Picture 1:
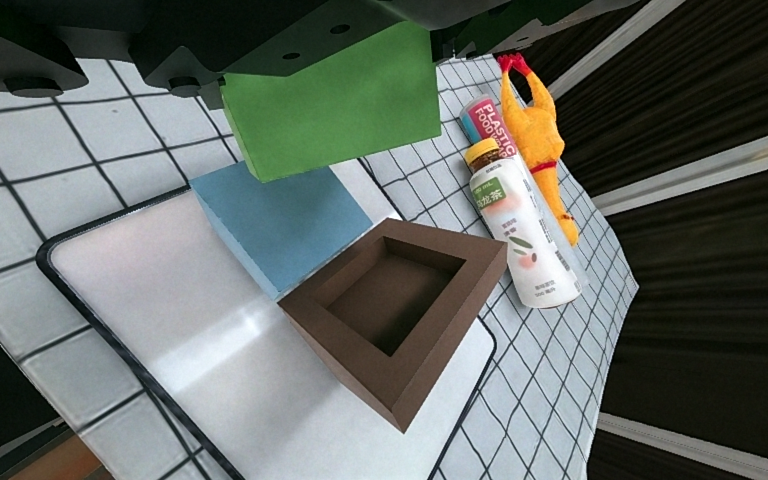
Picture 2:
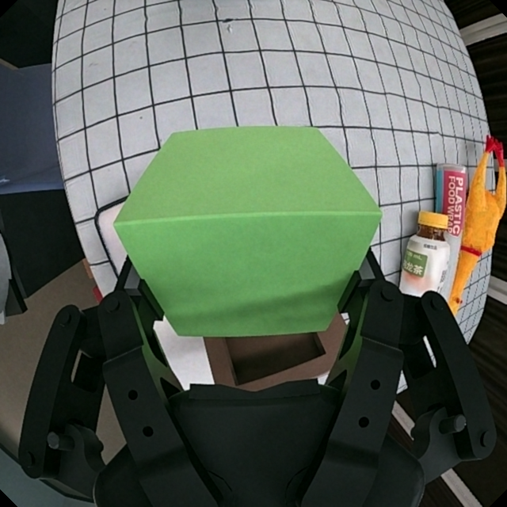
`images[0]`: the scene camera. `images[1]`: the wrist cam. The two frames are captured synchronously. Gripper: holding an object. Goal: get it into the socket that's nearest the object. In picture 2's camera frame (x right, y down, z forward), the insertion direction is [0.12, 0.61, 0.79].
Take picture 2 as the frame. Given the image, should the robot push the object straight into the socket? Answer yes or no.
No. Swing the object's tail end 7.0° left and 3.8° to the near side, pivoting on its leading end. Turn it 14.7° counterclockwise, as seen from its tail end. Shift the object 3 mm right and 4 mm to the near side. Then guide it straight in.
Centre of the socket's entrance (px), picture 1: (385, 278)
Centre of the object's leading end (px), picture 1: (334, 157)
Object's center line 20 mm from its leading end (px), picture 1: (320, 110)
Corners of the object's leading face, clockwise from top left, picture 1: (251, 174), (366, 144), (443, 135), (262, 186)
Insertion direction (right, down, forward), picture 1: [0.25, 0.81, 0.53]
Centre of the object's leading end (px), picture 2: (249, 276)
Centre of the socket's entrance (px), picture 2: (266, 330)
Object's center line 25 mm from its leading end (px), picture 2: (248, 244)
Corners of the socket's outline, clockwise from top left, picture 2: (213, 306), (291, 279), (326, 353), (235, 386)
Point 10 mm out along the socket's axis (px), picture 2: (265, 325)
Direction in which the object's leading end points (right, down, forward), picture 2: [0.01, 0.68, 0.74]
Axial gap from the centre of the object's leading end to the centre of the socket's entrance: 80 mm
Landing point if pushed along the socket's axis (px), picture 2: (262, 326)
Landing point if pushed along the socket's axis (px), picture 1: (378, 278)
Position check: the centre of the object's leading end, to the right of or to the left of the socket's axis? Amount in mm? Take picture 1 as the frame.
4 mm left
